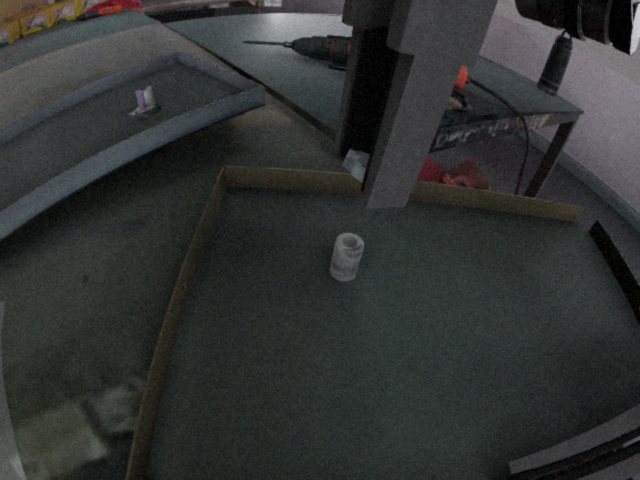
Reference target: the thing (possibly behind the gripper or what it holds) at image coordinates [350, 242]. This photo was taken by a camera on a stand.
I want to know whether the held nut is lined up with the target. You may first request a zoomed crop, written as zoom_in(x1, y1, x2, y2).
zoom_in(290, 110, 460, 280)
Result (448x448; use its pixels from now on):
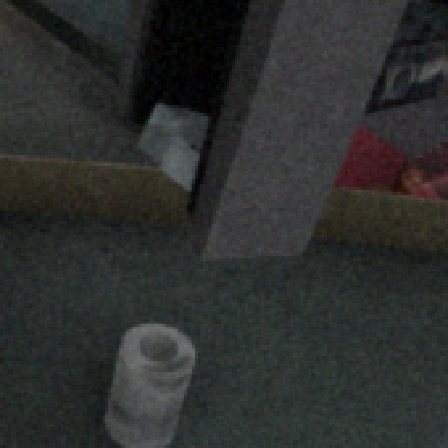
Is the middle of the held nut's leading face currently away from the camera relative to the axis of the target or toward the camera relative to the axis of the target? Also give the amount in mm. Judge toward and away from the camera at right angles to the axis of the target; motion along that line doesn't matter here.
Away, 5 mm
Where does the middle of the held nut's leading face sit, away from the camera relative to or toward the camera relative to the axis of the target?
Away
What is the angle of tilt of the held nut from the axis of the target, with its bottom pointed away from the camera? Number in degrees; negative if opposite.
-10
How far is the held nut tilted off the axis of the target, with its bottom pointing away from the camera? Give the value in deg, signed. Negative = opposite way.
-10
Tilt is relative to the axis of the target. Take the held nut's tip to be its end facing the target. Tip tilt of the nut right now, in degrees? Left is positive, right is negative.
+17°
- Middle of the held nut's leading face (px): [201, 167]
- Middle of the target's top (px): [158, 347]
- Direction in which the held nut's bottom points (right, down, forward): [-0.41, 0.70, 0.59]
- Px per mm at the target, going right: 7.0
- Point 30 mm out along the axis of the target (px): [199, 174]
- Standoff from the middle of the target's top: 28 mm
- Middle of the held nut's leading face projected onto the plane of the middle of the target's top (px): [164, 325]
